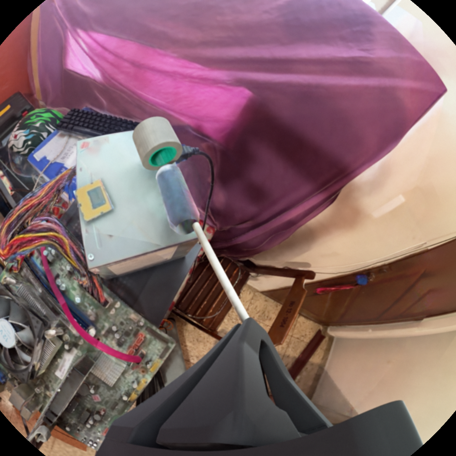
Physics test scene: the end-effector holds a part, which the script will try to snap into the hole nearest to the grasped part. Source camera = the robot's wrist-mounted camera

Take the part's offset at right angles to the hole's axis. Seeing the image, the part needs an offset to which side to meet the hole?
The right
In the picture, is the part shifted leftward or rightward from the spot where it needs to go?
It's shifted leftward.
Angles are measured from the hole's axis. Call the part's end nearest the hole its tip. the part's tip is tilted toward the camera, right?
no
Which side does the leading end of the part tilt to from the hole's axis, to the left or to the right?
right
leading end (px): (167, 172)
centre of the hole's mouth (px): (162, 156)
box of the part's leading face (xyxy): [156, 163, 177, 180]
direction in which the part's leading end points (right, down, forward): [-0.42, -0.75, 0.51]
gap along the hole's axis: 14 mm
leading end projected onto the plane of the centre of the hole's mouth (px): (161, 160)
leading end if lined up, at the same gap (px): (168, 168)
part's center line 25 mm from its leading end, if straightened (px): (178, 195)
